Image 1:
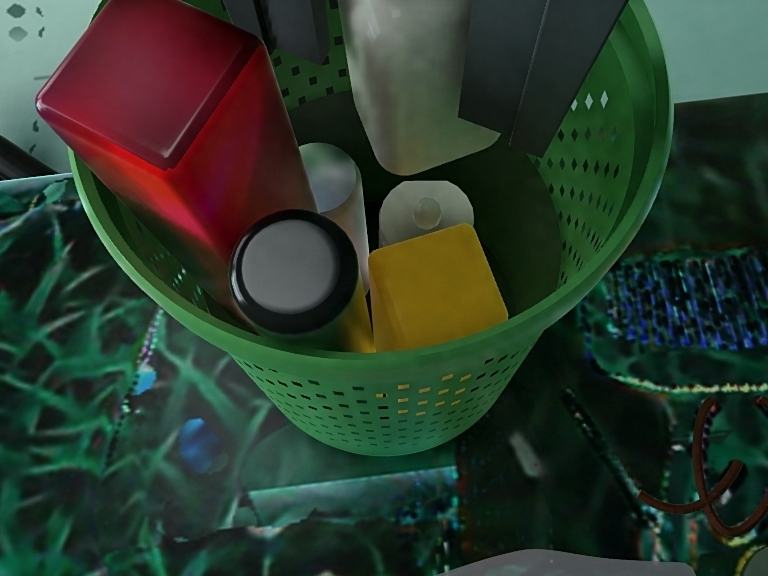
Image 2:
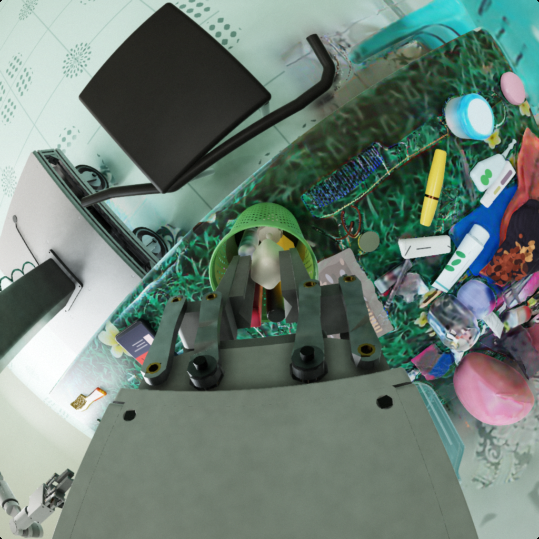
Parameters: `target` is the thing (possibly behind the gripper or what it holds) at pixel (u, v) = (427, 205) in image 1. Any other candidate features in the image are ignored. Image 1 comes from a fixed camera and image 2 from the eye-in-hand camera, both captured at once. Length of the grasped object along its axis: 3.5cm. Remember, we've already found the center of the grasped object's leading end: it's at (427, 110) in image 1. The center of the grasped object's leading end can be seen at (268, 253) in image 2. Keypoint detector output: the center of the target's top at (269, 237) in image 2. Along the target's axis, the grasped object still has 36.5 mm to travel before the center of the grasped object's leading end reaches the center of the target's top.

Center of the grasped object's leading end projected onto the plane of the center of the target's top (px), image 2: (268, 239)

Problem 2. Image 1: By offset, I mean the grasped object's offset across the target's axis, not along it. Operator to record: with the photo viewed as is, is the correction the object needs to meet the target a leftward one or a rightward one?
Rightward

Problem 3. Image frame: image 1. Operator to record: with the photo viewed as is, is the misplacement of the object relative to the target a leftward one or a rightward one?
Leftward

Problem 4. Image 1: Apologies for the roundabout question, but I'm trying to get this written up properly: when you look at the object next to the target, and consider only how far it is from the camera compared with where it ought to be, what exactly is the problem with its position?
It's too close to the camera

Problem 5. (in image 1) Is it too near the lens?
Yes

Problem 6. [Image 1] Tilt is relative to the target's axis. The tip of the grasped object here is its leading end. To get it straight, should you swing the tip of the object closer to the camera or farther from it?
closer

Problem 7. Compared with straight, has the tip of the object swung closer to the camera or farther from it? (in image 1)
farther
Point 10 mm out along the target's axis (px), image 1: (429, 182)
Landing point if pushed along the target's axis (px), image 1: (421, 210)

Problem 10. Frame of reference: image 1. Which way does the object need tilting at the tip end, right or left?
Left

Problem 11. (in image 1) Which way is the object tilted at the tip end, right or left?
Right
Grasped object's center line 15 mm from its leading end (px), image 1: (427, 56)
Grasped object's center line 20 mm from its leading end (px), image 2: (268, 265)
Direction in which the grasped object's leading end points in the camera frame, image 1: [0.06, 0.28, 0.96]
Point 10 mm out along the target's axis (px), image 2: (269, 240)
